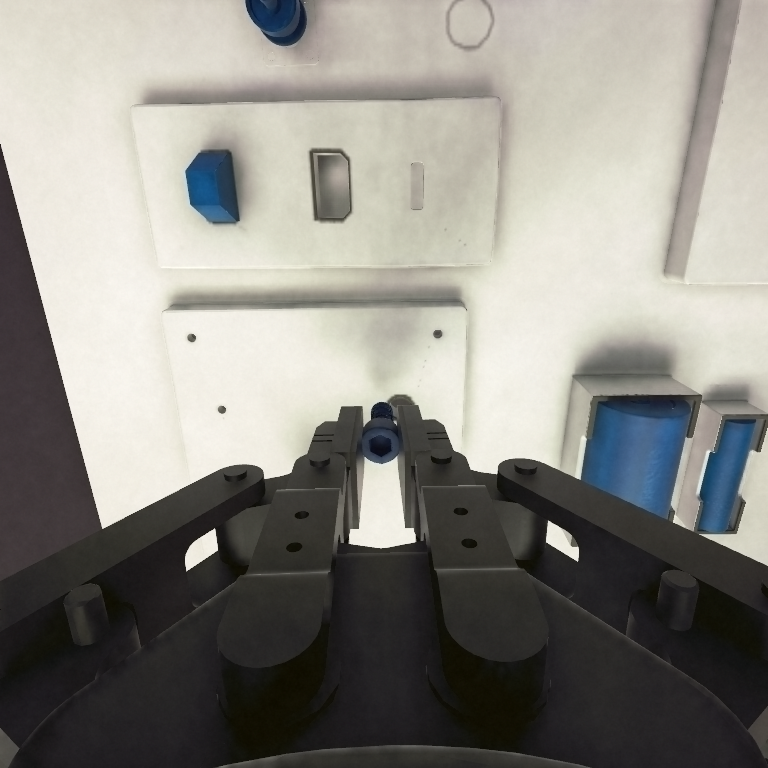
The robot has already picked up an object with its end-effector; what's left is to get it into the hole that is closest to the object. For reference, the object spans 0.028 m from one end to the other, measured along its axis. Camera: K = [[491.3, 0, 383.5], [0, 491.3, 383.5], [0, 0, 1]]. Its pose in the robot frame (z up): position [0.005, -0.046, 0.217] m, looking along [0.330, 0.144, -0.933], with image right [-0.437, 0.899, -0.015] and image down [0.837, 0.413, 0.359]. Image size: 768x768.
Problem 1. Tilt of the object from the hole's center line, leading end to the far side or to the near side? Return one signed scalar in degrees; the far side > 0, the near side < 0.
2.5

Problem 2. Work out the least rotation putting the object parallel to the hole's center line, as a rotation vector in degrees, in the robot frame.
[-1, 2, 0]

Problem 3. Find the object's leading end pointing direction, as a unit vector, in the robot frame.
[0.04, 0.02, -1.00]

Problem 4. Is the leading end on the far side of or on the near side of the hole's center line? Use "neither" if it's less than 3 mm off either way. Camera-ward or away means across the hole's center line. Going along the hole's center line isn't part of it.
near side

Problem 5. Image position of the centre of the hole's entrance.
x=401, y=408

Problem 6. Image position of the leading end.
x=381, y=411

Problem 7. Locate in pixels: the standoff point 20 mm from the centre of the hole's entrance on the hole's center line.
x=401, y=431

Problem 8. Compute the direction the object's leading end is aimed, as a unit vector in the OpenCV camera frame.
[0.01, -0.32, 0.95]

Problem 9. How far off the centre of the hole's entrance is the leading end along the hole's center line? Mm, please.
11.4 mm

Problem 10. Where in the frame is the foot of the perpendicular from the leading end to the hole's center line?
x=401, y=421

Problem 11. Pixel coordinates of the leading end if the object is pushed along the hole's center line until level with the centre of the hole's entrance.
x=382, y=399

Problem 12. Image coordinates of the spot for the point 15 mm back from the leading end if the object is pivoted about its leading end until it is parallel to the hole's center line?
x=381, y=430

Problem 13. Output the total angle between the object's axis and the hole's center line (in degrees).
2.5
